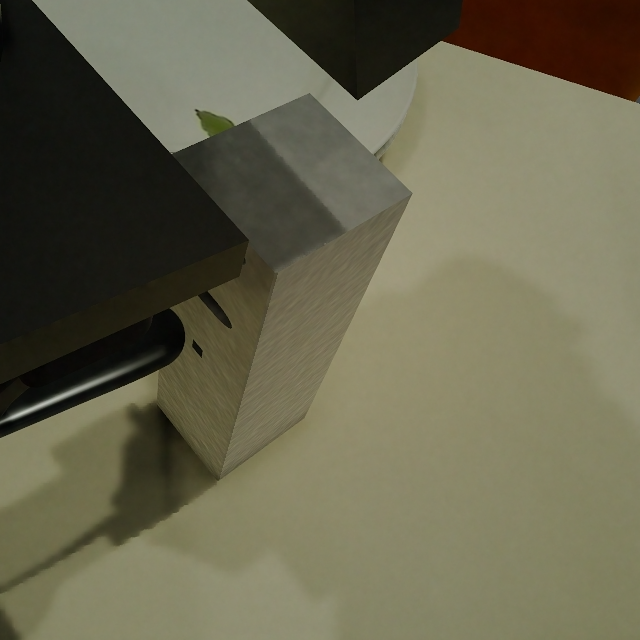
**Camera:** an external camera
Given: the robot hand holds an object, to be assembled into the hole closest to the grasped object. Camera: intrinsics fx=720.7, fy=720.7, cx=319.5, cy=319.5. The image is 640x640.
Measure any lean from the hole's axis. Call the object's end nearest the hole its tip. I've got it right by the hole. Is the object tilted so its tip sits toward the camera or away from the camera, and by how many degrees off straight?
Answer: Tip away from the camera, 4°
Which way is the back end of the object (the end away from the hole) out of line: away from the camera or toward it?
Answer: Toward it
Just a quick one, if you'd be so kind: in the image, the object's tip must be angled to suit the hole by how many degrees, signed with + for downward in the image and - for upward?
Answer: -3°
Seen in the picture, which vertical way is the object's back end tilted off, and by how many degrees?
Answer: Up, 3°
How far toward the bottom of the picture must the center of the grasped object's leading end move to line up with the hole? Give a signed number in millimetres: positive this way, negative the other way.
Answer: -1
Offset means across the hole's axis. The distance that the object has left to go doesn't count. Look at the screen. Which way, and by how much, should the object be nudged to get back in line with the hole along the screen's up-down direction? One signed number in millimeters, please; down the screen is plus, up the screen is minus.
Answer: -1 mm
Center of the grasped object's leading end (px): (178, 316)
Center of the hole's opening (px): (204, 296)
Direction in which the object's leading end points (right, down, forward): [0.72, -0.42, 0.55]
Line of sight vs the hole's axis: 68°
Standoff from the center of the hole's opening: 10 mm
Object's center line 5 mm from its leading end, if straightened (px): (161, 326)
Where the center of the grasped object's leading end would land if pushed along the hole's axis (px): (209, 298)
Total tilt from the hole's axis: 5°
